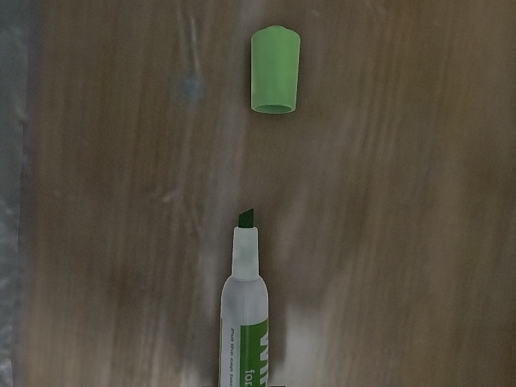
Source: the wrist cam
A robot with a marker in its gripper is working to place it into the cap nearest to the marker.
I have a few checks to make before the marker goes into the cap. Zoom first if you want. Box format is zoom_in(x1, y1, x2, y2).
zoom_in(90, 20, 410, 340)
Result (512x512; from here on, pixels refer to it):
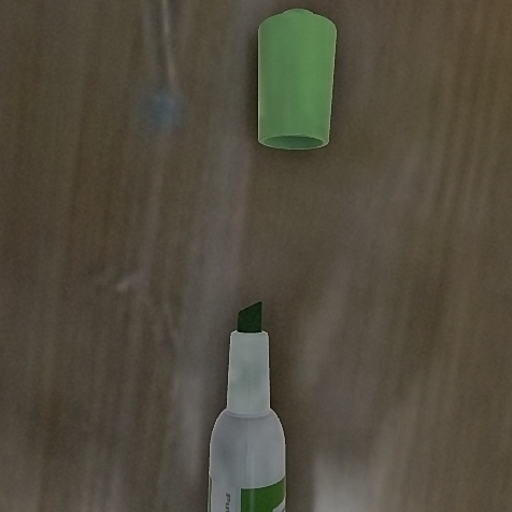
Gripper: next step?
Swing the marker's rear end 4° farther from the camera, pivoting on its leading end. Move the marker 7.4 mm right and 7.2 mm farther from the camera. Then guide it straight in.
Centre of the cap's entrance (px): [293, 142]
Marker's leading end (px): [254, 301]
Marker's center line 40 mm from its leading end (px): [251, 488]
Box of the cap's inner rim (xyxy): [263, 135, 323, 148]
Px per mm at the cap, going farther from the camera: 1.0
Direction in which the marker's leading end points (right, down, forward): [0.02, -1.00, -0.01]
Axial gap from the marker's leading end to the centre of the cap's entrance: 34.8 mm
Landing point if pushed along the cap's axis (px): [259, 134]
